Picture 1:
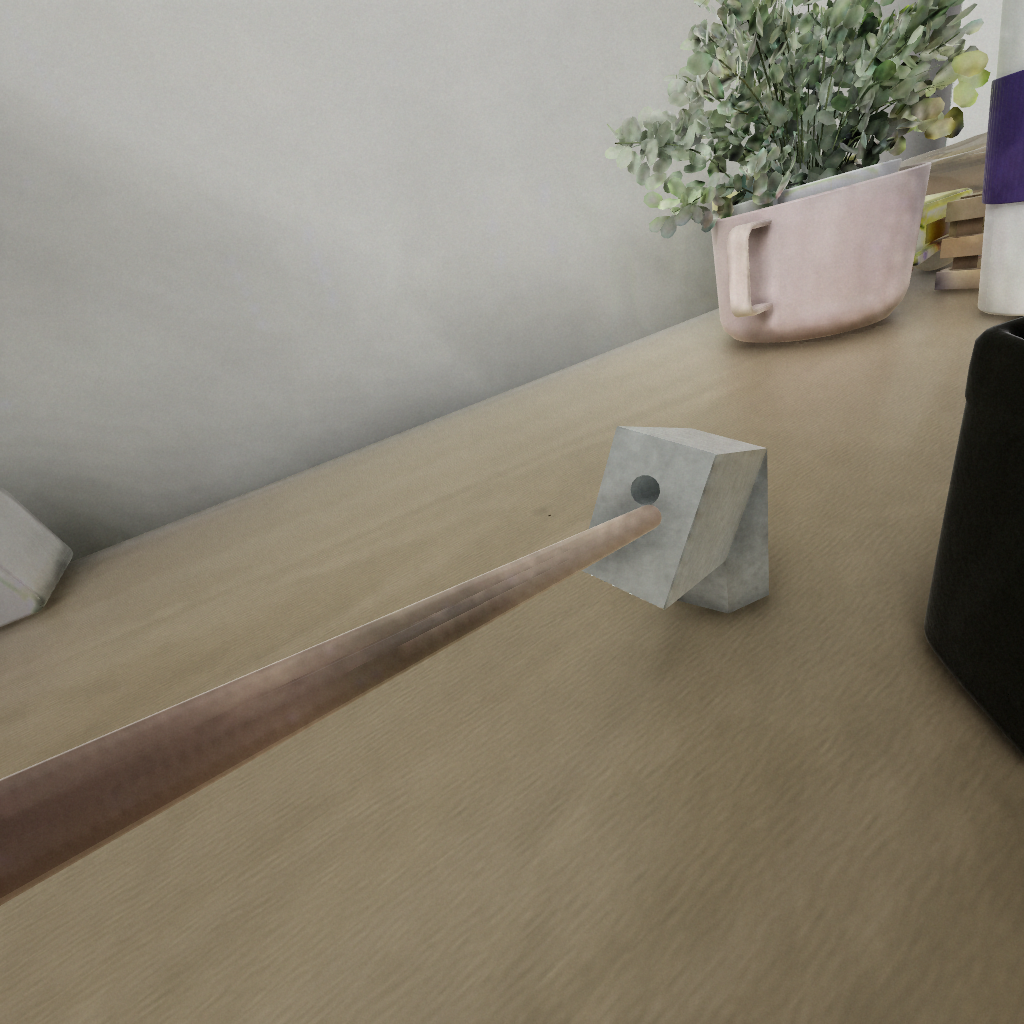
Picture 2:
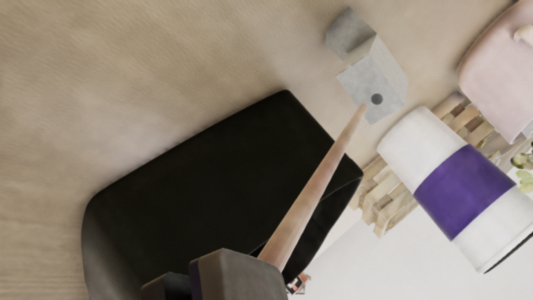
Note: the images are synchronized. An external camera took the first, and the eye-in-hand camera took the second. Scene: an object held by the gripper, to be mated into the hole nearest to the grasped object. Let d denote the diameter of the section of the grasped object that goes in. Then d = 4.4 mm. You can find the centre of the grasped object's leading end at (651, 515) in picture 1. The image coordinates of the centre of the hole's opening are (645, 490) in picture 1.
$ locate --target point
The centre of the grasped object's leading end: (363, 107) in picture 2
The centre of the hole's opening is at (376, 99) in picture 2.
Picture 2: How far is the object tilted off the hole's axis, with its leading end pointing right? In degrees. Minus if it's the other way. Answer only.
3
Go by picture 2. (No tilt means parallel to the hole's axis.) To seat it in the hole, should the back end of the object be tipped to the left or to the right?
right
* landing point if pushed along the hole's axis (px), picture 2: (365, 101)
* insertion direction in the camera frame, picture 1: [0.59, -0.12, 0.80]
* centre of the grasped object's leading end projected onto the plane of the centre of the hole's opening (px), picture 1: (669, 509)
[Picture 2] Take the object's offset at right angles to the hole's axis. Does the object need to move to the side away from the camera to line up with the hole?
No
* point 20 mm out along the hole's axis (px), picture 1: (593, 502)
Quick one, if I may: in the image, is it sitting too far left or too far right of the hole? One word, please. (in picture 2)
left
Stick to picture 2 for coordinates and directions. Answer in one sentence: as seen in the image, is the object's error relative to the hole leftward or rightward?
Its error is leftward.
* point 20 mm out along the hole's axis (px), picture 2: (372, 112)
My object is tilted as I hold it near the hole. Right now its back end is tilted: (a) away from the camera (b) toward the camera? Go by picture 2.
b
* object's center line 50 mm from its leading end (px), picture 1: (414, 633)
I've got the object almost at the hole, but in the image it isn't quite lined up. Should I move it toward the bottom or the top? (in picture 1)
top
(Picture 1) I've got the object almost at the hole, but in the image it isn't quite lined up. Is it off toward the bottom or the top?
bottom
